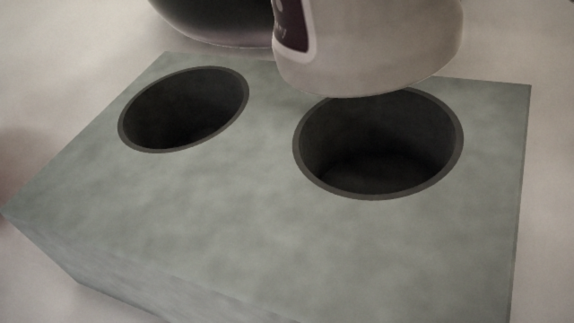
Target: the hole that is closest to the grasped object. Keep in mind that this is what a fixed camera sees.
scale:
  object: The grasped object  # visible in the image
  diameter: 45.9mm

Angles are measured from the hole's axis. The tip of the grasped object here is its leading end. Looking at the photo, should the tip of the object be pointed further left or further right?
It should be pointed further left.

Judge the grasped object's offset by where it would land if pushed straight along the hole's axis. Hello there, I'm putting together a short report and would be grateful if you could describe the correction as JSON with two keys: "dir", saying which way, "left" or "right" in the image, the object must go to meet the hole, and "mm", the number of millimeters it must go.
{"dir": "right", "mm": 1.2}

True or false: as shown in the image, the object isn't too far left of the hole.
False

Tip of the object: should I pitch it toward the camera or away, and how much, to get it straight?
Away, 5°
